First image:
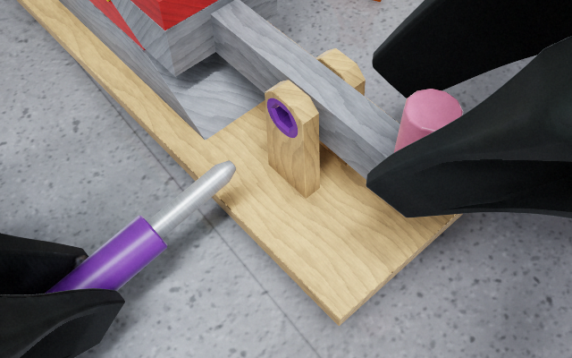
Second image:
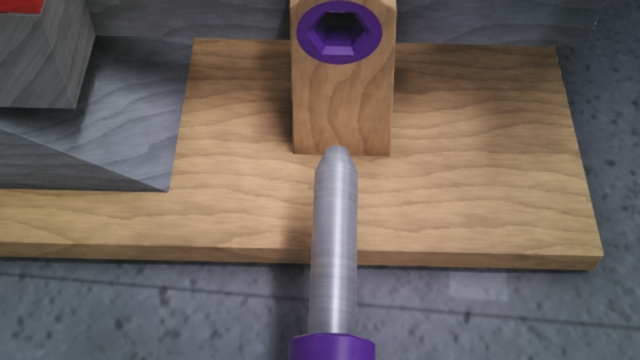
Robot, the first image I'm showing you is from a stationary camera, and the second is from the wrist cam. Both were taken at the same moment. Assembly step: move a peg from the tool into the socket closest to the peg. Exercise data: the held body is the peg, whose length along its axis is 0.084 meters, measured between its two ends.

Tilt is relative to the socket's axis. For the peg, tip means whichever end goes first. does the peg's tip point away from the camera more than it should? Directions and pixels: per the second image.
no

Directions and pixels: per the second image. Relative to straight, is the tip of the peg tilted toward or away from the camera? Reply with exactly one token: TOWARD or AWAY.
TOWARD

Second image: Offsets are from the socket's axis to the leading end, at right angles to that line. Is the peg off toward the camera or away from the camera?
away from the camera

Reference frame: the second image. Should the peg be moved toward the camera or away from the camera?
toward the camera

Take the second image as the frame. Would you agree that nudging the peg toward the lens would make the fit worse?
No
